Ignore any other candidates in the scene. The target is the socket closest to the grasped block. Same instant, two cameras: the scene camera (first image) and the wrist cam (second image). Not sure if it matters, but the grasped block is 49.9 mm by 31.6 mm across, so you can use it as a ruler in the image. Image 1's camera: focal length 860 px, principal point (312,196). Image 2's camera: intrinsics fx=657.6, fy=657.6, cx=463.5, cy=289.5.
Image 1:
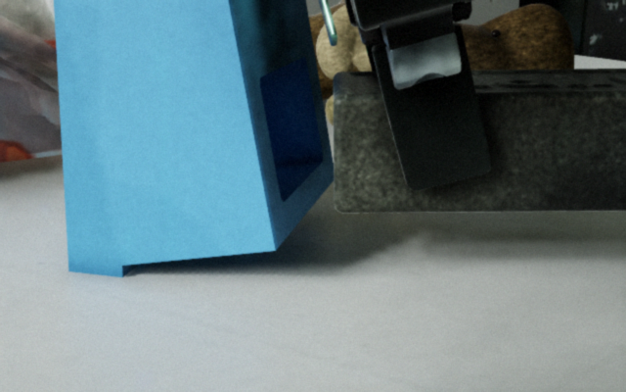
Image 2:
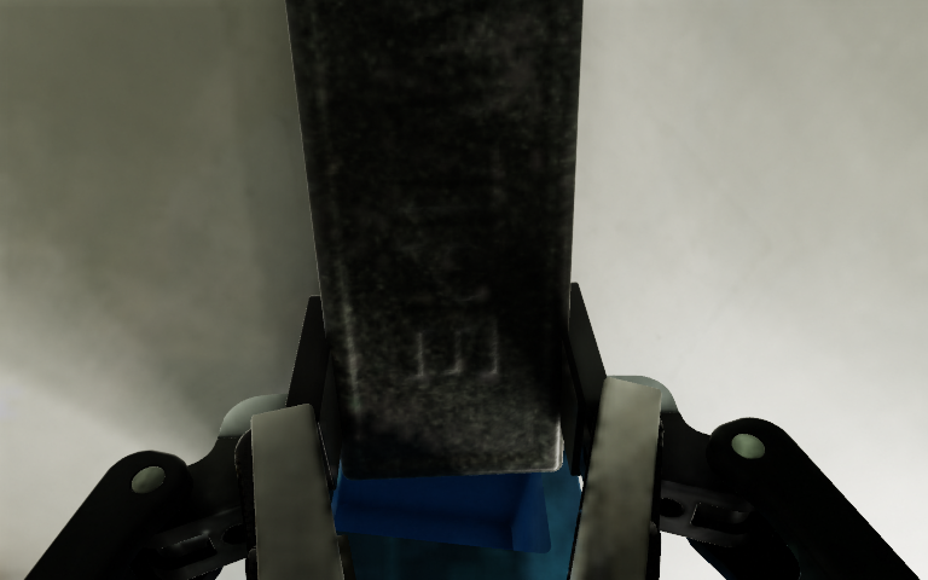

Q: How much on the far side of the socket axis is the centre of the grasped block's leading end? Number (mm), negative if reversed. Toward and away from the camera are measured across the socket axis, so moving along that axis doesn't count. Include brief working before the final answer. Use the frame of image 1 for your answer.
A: Image 1: leading end at (333,137), socket at (294,124)
Image 2: leading end at (451,438), socket at (442,483)
Let g be the gap along the axis, d the offset away from image 1's camera, and s the offset downward in image 1
s ≈ 5.2 mm
In image 1 it looks 10.4 mm out along the axis: 0.96 g + 0.27 d = 10.4
In image 2 it looks -0.6 mm across the axis (right is positive): -1.0 d - 0.01 s = -0.6
Solving: g = 10.7 mm, d = 0.5 mm
Answer: +0.5
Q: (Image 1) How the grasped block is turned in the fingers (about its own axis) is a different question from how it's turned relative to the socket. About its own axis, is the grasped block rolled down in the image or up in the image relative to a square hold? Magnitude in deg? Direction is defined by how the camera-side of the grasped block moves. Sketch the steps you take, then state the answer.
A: Across its leading end, its midline runs from (333,82) to (333,190)
Square in the fingers, that would run from (333,82) to (333,190)
So it's rolled about 0°
Answer: 0°
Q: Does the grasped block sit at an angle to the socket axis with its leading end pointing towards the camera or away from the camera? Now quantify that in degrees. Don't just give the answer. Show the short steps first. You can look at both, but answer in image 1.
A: If it were straight, the grasped block would be seen about 77° from end-on
It's seen about 90° from end-on
Its tail end leans 90 - 77 = 13° away from the camera, so its leading end points towards the camera
Answer: 13° towards
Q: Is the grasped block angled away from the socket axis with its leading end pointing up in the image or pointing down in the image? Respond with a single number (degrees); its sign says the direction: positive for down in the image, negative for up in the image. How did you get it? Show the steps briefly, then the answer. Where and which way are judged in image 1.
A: Leading end at (333,137)
50 mm back along its center line: (509,135)
If it were straight, that would be at (511,114)
The difference has a component of 21.9 px down in the image
At about 3.61 px/mm, that's 21.9 / 3.61 = 6.1 mm
Its tail end leans asin(6.1 / 50) = 7° that way, so its leading end points up in the image
Answer: -7
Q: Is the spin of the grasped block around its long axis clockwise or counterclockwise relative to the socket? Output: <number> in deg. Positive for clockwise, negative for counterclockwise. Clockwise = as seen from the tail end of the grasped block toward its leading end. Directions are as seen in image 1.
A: -1
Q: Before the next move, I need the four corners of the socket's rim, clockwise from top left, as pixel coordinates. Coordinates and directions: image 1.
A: (258,78), (305,56), (323,160), (281,204)
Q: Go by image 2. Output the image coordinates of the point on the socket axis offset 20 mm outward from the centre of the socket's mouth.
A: (457,425)
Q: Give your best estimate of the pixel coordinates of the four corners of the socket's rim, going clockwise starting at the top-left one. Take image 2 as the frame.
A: (347,422), (537,446), (552,554), (326,529)
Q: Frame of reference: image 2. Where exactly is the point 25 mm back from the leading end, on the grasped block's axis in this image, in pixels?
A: (448,348)
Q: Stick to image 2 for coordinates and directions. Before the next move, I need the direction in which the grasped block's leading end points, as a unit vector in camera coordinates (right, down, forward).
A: [0.02, 0.92, 0.40]
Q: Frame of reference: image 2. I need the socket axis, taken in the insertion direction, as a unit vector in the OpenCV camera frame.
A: [-0.18, 0.83, 0.53]
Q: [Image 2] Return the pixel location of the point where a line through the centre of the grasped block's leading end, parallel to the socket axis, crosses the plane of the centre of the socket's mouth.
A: (444,467)
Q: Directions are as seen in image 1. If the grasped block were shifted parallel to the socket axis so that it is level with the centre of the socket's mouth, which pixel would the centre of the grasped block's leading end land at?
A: (297,142)
